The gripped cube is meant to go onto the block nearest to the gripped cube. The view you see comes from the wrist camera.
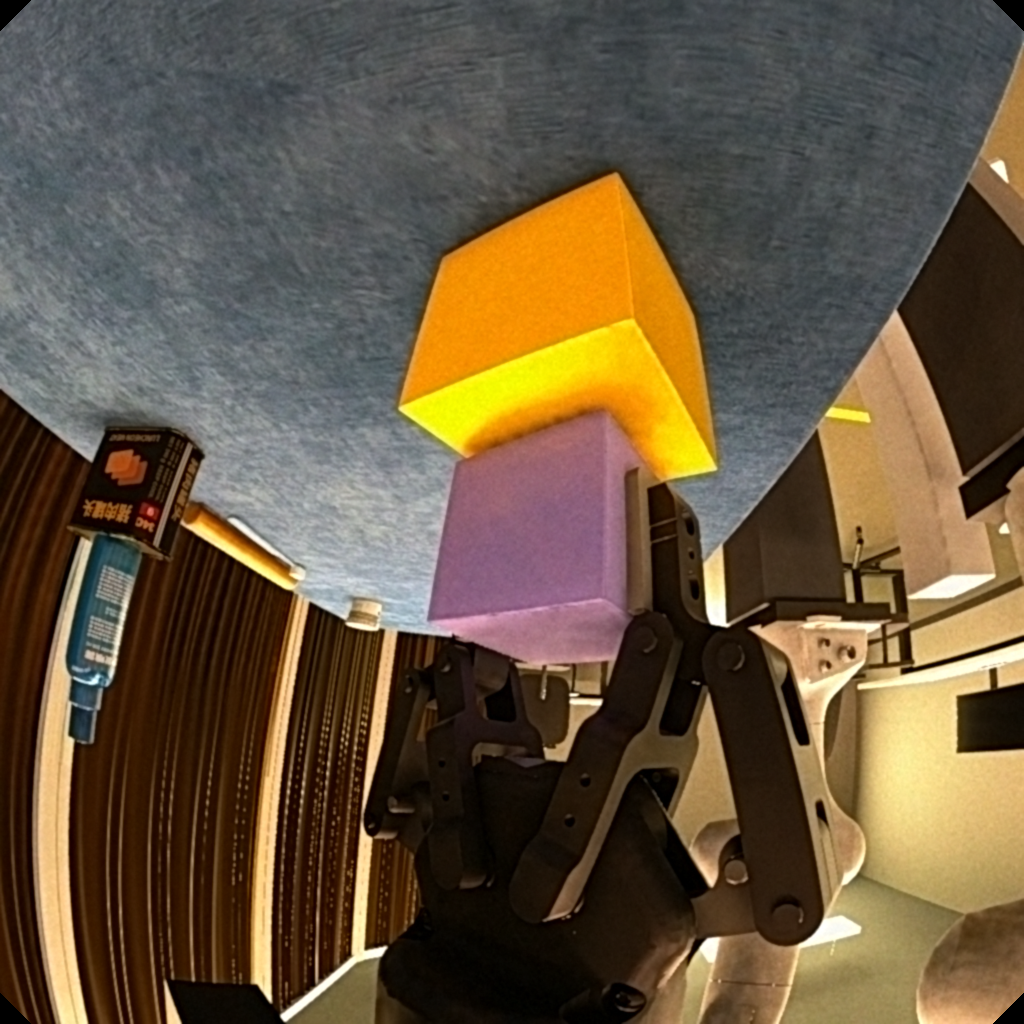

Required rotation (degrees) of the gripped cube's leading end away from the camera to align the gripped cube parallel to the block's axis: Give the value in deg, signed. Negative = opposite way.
-6
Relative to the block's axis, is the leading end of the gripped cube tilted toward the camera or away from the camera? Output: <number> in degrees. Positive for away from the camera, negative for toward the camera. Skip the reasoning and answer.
6
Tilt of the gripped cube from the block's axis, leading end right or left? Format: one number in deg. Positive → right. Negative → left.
0
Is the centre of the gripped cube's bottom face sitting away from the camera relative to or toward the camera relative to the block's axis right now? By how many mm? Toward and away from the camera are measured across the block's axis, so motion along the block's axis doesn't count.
away, 14.7 mm
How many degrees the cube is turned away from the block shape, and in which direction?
2° counterclockwise
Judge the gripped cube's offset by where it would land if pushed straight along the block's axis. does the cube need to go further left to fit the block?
yes
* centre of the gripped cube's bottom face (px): (569, 480)
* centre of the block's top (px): (569, 438)
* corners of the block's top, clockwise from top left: (396, 409), (635, 318), (718, 470), (532, 506)
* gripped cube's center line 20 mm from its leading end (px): (566, 539)
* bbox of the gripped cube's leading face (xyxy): [454, 406, 674, 531]
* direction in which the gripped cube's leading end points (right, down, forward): [0.10, -0.87, 0.49]
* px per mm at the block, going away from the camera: 1.9
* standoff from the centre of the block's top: 5.7 mm
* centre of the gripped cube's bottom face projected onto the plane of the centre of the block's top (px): (570, 464)
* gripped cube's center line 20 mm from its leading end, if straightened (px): (566, 542)
